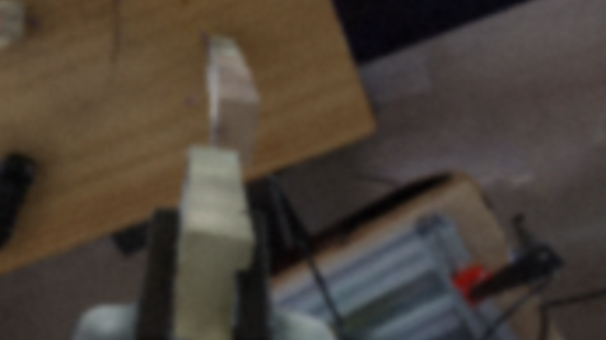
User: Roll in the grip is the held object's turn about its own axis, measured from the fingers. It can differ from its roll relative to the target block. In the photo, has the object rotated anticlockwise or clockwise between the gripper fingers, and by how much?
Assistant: It has rotated 7° clockwise between the fingers.
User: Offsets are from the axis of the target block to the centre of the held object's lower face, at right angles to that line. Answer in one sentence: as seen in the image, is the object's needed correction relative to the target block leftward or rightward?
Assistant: Its needed correction is rightward.
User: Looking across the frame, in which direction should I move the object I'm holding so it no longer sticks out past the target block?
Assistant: To the right.
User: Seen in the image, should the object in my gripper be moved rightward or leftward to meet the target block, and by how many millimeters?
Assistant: Rightward, 10 mm
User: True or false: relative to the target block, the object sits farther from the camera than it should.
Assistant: True
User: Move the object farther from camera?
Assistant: No
